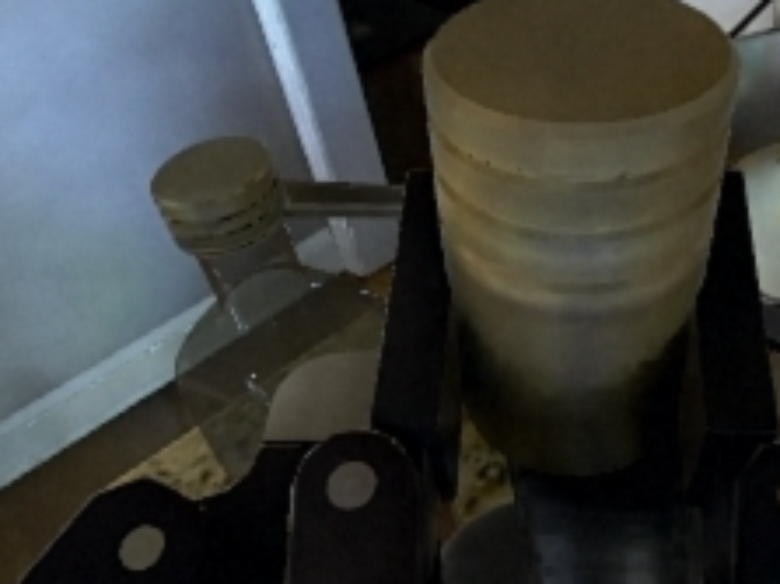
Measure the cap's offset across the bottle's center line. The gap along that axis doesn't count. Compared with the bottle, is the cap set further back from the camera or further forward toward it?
Further forward

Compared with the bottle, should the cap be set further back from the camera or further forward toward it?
Further back

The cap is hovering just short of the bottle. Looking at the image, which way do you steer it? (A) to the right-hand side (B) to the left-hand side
A

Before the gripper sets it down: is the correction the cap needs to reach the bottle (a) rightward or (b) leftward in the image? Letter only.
a

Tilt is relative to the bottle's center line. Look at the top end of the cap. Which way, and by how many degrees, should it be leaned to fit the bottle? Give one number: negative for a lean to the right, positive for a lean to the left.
+5.2°

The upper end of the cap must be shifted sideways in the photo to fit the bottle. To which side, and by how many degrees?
Left, 5.2°

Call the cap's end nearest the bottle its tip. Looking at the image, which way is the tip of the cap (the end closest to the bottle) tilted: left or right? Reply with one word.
left
